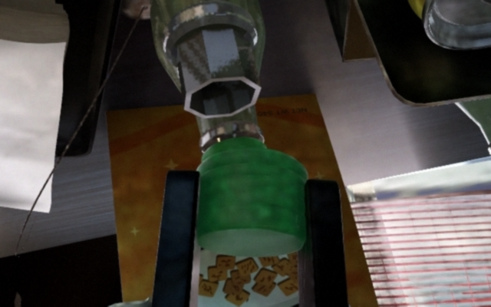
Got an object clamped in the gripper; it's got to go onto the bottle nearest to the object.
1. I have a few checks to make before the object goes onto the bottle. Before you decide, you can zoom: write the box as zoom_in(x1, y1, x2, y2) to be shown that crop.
zoom_in(80, 37, 350, 307)
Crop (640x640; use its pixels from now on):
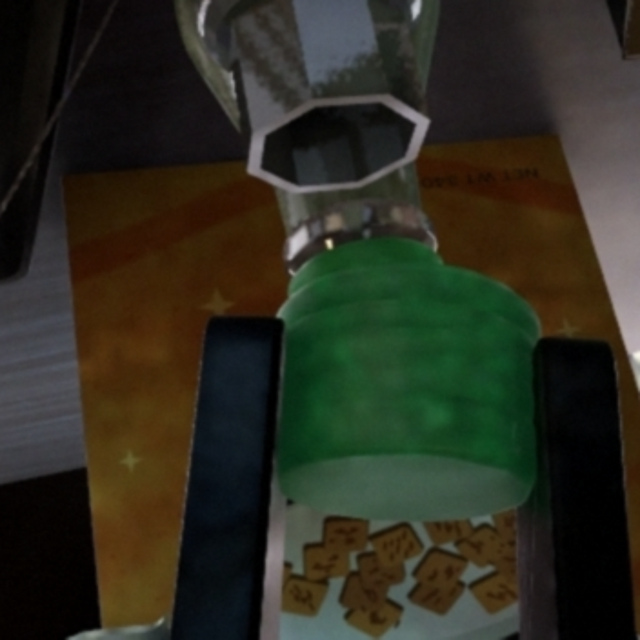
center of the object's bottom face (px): (408, 312)
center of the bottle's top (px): (338, 146)
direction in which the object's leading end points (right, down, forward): [0.03, -0.90, 0.43]
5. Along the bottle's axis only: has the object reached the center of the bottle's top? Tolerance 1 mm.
no
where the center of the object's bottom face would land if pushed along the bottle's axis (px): (368, 128)
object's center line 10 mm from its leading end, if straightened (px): (428, 407)
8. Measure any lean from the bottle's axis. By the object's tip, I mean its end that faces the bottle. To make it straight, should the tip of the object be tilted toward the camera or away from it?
The tip should be tilted 3° toward the camera.
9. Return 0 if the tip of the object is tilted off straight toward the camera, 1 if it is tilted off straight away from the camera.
1
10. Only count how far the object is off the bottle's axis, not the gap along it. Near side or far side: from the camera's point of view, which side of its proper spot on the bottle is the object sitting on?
Near side
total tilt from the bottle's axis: 13°
